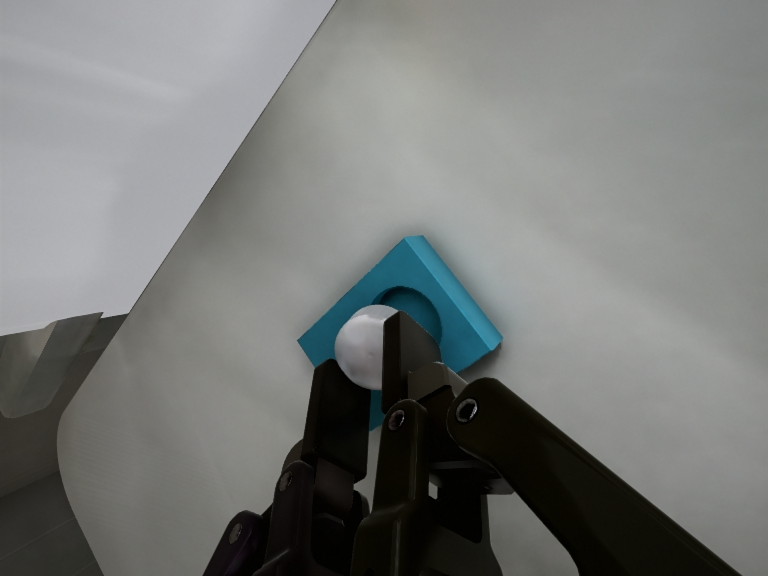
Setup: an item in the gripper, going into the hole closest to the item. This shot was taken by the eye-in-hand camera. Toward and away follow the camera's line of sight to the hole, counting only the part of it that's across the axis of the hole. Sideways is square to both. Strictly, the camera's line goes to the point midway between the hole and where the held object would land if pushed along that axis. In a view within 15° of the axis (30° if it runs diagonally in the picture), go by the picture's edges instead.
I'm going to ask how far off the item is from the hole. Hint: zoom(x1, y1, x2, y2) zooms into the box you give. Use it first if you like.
zoom(310, 230, 480, 400)
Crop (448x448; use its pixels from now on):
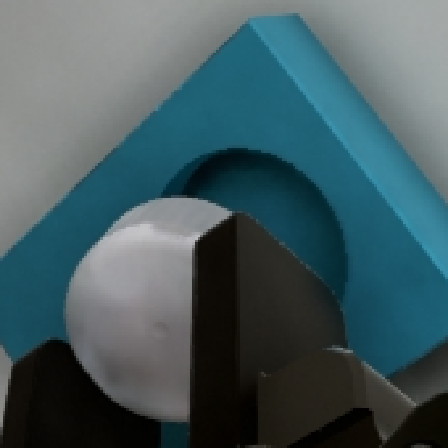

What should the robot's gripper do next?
Swing the item's tail end 12° up in the image and 6° away from the camera, pivoting on its leading end. Then push it straight in.

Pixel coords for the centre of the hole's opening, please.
x=243, y=256

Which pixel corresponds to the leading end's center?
x=187, y=292

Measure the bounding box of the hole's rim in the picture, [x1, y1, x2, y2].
[150, 148, 346, 361]

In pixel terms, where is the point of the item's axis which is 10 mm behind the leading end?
x=165, y=322

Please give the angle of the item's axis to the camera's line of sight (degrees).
29

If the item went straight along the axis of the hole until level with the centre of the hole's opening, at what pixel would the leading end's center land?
x=238, y=264
